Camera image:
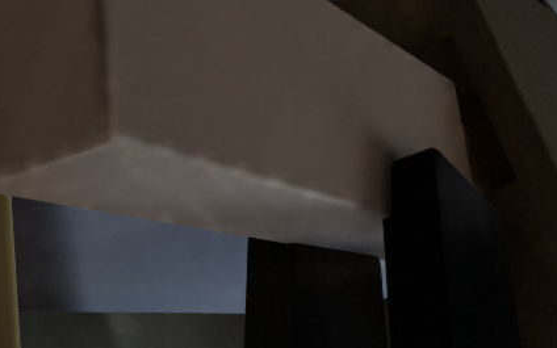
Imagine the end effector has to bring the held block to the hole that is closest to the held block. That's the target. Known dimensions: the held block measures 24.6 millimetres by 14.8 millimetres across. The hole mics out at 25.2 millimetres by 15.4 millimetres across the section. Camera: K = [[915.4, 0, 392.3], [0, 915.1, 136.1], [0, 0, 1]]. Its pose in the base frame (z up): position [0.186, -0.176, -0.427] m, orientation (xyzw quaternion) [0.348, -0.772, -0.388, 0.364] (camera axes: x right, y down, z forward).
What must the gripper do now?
Swing the held block's rear end 7 degrees down in the image and 3 degrees closer to the camera, pivoting on its leading end. Roll it 12 degrees counterclockwise, as seen from its rear end. Shift the held block 0.70 cm up in the image and 0.10 cm farther from the camera. Then guide it straight in.

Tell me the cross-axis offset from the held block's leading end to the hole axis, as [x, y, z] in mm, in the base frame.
[1.4, -3.1, -6.2]

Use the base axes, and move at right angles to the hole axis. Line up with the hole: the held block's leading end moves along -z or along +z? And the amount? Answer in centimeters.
0.62 cm -z

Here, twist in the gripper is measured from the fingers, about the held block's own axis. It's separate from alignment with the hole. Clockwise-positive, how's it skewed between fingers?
+3°

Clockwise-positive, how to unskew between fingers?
-3°
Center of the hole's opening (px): (440, 127)
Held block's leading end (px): (424, 171)
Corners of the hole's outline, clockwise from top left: (369, 80), (450, 33), (517, 179), (431, 222)
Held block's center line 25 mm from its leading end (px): (341, 139)
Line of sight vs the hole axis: 22 degrees
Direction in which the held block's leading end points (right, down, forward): [0.44, 0.20, 0.88]

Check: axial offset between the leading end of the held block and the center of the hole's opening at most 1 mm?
No
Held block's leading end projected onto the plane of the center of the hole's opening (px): (440, 173)
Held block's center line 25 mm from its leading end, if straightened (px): (345, 165)
